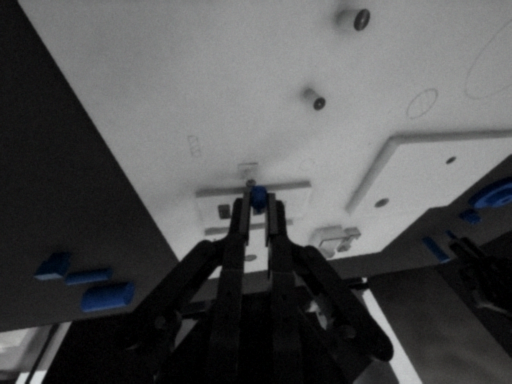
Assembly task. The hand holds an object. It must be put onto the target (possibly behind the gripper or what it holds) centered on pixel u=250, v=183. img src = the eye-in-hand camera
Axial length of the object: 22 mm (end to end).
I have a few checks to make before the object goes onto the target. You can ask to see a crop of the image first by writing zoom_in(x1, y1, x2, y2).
zoom_in(210, 150, 310, 250)
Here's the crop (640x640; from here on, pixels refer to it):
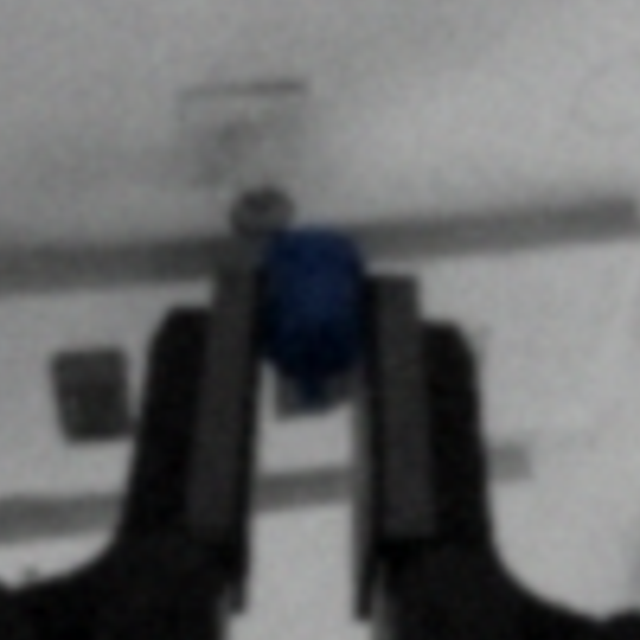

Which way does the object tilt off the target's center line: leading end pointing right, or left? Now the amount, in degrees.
Right, 12.0°

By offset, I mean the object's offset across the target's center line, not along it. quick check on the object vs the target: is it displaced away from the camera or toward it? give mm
away from the camera, 6 mm

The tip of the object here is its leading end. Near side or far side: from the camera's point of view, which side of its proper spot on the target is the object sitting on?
Far side
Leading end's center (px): (312, 261)
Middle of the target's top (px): (262, 215)
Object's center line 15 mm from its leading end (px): (309, 351)
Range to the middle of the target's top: 15.2 cm
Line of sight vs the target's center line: 43.3°
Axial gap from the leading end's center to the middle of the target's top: 5 mm
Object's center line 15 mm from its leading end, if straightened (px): (333, 345)
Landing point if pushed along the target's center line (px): (306, 239)
